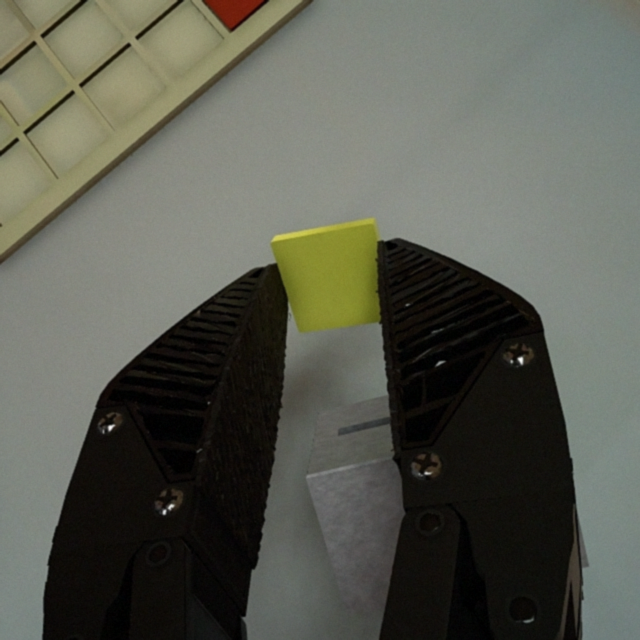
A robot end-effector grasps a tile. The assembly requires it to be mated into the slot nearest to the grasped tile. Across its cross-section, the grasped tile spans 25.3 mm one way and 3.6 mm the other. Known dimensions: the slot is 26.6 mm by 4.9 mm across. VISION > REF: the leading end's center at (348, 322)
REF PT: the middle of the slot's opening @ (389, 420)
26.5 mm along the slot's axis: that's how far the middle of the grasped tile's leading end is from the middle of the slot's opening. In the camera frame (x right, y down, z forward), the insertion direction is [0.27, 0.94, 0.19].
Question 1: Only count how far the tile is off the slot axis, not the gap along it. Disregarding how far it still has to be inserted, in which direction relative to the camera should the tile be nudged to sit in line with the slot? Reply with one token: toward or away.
toward
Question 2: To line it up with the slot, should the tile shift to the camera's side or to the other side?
the camera's side
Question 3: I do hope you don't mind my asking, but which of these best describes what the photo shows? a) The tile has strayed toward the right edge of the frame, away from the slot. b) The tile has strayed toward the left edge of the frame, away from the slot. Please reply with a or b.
b
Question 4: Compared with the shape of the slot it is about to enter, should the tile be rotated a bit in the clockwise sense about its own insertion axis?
No
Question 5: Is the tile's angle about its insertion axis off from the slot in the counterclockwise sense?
No.
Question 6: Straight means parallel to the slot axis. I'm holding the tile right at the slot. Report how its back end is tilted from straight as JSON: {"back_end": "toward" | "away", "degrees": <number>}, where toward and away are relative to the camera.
{"back_end": "toward", "degrees": 15}
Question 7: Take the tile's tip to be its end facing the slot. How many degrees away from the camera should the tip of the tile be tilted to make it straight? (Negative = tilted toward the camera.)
-15°
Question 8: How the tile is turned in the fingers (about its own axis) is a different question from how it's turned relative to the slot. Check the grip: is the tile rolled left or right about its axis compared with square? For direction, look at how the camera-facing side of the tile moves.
left
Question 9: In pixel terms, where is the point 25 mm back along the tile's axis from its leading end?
(322, 231)
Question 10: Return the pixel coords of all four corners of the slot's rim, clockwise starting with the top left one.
(338, 428), (439, 404), (441, 411), (337, 436)
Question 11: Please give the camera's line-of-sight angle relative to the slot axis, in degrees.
69°
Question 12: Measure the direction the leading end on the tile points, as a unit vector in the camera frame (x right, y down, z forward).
[0.26, 0.86, 0.44]
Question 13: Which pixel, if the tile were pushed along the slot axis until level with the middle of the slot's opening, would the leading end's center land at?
(375, 420)
